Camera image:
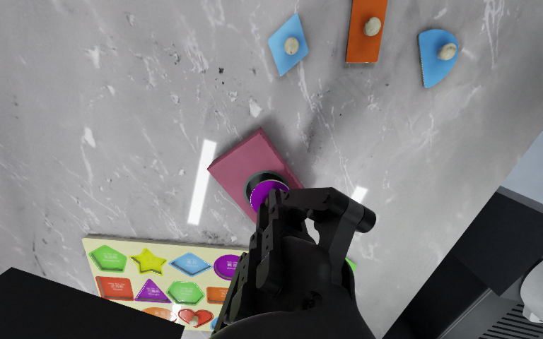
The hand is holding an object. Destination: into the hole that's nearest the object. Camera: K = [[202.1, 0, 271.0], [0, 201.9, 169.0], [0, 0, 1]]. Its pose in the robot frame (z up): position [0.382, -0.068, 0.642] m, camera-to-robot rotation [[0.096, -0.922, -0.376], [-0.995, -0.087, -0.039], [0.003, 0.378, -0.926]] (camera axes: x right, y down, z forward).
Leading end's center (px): x=271, y=198
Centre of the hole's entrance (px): x=266, y=191
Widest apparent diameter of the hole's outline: 41 px
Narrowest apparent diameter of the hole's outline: 36 px
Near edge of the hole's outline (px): x=266, y=173
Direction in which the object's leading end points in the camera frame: [0.02, -0.34, 0.94]
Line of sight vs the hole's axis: 29°
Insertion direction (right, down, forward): [0.00, -0.38, 0.93]
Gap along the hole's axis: 10 mm
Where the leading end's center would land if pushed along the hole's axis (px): x=271, y=193
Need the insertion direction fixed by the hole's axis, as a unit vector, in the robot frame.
[0.00, 0.00, -1.00]
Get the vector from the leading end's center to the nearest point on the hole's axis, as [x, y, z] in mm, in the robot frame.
[1.6, 5.2, 0.0]
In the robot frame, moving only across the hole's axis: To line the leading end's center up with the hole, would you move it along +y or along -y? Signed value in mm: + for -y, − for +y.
-5
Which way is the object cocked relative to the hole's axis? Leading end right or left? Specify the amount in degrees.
Right, 1°
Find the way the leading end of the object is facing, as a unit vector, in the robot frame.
[-0.04, -0.03, -1.00]
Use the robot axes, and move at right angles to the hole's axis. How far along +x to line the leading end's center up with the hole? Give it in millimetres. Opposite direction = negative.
2
